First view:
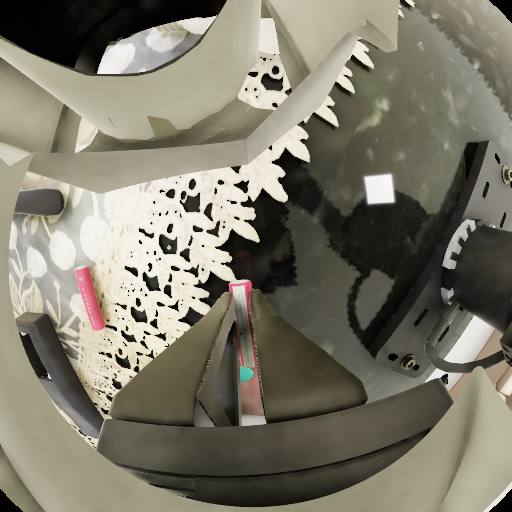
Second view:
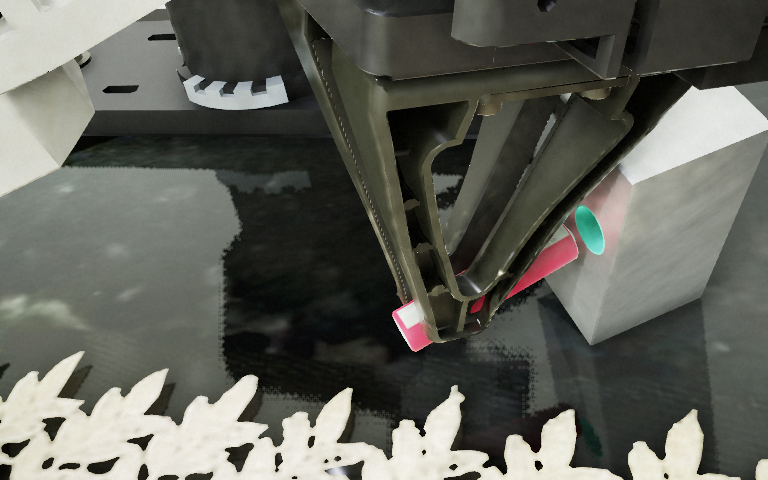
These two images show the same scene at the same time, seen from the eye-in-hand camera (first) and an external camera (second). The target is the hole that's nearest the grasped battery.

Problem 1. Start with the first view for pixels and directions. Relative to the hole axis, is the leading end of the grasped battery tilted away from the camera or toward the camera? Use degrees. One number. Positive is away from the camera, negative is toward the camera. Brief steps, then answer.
If it were straight, the grasped battery would be seen about 49° from end-on
It's seen about 59° from end-on
Its tail end leans 59 - 49 = 10° away from the camera, so its leading end points toward the camera
Answer: -10
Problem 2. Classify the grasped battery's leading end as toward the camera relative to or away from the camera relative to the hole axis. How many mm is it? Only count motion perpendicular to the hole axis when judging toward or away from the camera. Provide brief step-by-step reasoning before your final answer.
The first view: leading end at [251, 365], hole at [242, 374]
The second view: leading end at [570, 235], hole at [589, 229]
Let g be the gap along the axis, d the offset away from the first view's camera, and s the offset to the right in the first view
s ≈ 5.2 mm
In the first view it looks 3.8 mm out along the axis: 0.74 g + 0.68 d - 0.02 s = 3.8
In the second view it looks -0.4 mm across the axis (down is positive): 0.77 d - 0.64 s = -0.4
Solving: g = 1.8 mm, d = 3.8 mm
Answer: away, 3.8 mm
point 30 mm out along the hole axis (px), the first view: [233, 324]
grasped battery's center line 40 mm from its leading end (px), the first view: [240, 290]
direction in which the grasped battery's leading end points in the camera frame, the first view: [0.12, 0.99, 0.08]
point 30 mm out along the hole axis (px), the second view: [467, 279]
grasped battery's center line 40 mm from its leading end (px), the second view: [418, 323]
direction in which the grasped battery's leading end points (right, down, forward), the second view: [0.87, -0.49, 0.09]
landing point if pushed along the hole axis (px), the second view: [577, 232]
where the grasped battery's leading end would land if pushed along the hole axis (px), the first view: [251, 367]
